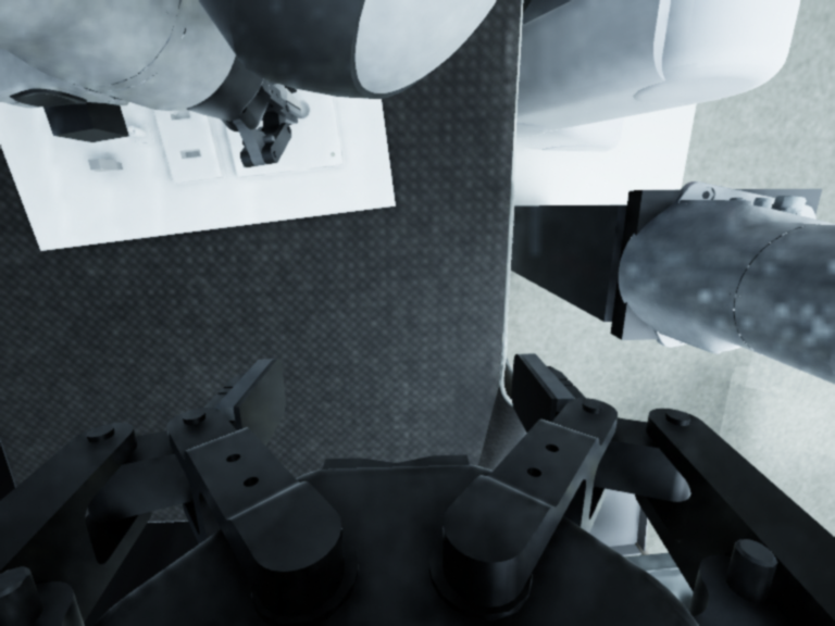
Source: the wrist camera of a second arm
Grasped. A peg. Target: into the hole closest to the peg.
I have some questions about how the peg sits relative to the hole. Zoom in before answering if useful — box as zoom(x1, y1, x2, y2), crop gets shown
zoom(240, 50, 350, 160)
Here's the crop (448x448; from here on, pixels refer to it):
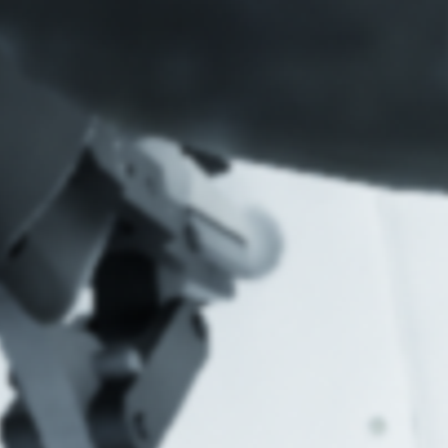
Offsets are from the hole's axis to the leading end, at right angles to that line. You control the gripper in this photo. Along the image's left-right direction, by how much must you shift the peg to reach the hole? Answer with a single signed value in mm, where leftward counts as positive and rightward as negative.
-5.8 mm
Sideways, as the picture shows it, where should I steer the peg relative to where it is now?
Further right
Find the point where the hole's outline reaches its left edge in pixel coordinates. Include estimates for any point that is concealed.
(210, 240)
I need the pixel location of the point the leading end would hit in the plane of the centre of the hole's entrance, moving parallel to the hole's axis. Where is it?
(222, 240)
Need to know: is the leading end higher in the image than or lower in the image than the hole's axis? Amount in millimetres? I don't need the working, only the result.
0.0 mm
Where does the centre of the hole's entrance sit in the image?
(246, 240)
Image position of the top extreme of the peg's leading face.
(216, 200)
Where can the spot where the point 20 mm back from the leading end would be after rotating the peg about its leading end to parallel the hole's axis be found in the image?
(196, 215)
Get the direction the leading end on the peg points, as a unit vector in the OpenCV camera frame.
[-0.04, -0.25, 0.97]
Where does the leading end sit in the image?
(218, 237)
